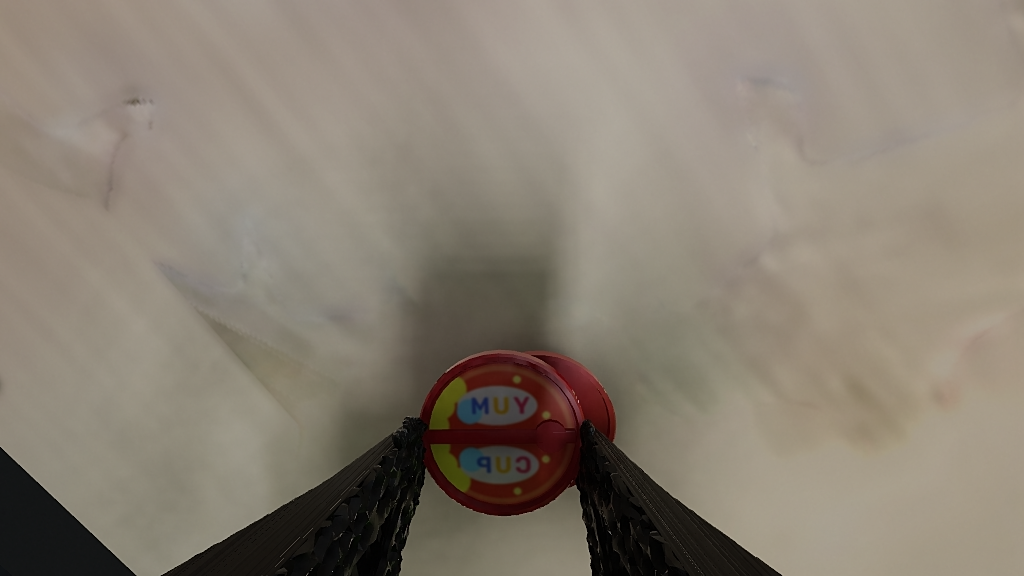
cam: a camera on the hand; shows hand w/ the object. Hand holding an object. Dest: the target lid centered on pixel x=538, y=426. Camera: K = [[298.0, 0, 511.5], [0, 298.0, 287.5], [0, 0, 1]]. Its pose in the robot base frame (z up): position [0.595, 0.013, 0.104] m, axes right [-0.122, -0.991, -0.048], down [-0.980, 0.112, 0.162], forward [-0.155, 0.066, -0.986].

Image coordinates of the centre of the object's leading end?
[502, 429]

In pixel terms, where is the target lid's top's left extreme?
[462, 423]

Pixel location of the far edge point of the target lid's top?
[535, 493]

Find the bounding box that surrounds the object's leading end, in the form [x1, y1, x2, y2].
[422, 349, 584, 506]

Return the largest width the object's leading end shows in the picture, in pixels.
163 px

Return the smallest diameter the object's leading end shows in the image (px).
155 px

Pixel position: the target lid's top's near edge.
[540, 354]

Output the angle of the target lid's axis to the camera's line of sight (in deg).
34.3 deg

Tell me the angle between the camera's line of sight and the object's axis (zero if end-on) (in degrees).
29.9 deg

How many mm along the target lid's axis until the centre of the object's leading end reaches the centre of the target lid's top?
6.9 mm

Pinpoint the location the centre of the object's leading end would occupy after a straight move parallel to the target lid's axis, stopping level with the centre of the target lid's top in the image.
[503, 416]

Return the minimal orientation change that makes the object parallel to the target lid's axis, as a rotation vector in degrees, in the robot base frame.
[-1, -5, 0]

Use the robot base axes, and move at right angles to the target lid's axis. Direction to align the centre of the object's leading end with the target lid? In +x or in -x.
-x

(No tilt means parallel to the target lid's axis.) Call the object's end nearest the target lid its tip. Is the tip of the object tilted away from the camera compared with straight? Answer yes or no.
yes

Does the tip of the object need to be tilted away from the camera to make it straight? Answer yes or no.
no

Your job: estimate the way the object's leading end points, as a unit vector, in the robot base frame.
[-0.09, 0.02, -1.00]

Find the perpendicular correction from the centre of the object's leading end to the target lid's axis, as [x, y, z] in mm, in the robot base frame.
[-4.7, -10.8, 0.0]

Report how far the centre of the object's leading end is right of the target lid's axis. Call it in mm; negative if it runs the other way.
-11.4

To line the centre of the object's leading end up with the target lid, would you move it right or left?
right

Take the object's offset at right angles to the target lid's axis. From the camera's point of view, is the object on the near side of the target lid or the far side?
The near side.

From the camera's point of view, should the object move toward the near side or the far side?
Toward the far side.
